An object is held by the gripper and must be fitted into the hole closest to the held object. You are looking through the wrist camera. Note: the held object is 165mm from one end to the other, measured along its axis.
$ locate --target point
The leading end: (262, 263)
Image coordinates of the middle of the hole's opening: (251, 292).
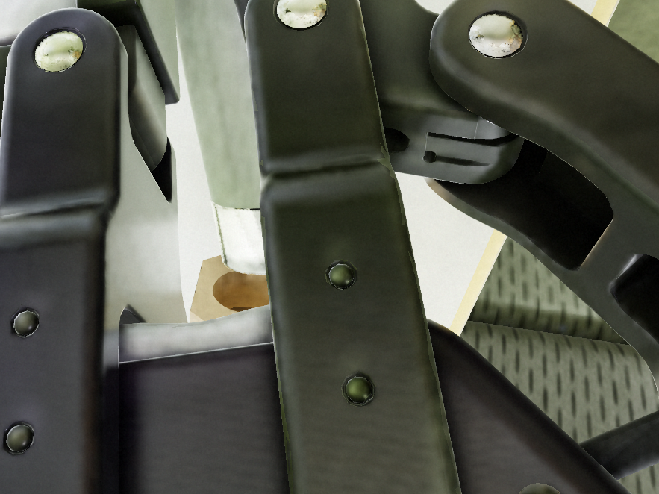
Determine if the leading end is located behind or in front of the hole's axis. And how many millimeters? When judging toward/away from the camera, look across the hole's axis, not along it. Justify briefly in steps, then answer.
Leading end at (262, 263), hole at (251, 292)
Gap along the axis ≈ 15.4 mm
Pushed straight in, it lands at (260, 305)
Its miss has a component of 12.9 px toward the viewer
Scale that way ≈ 3.79 px/mm
Offset = 12.9 / 3.79 = 3.4 mm
Answer: in front, 3.4 mm
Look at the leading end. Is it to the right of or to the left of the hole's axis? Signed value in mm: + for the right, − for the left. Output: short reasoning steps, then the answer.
Leading end at (262, 263), hole at (251, 292)
Gap along the axis ≈ 15.4 mm
Pushed straight in, it lands at (260, 305)
Its miss has a component of 9.6 px to the right
Scale that way ≈ 4.56 px/mm
Offset = 9.6 / 4.56 = 2.1 mm
Answer: 2.1
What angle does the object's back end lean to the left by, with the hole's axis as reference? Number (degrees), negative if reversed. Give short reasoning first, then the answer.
Leading end at (262, 263)
30 mm back along its center line: (239, 133)
If it were straight, that would be at (267, 157)
The difference has a component of 29.4 px to the left
At about 5.69 px/mm, that's 29.4 / 5.69 = 5.2 mm
Its back end leans asin(5.2 / 30) = 10° that way, so its leading end points to the right
Answer: 10
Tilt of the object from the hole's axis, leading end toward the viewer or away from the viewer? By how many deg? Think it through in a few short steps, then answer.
If it were straight, the object would be seen about 37° from end-on
It's seen about 52° from end-on
Its back end leans 52 - 37 = 15° away from the viewer, so its leading end points toward the viewer
Answer: toward, 15°
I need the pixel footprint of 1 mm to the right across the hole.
4.5
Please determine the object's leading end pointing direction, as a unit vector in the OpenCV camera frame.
[0.12, 0.81, 0.57]
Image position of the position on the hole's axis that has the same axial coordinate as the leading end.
(252, 249)
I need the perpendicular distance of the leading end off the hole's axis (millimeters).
4.0 mm
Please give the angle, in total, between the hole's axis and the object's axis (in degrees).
17°
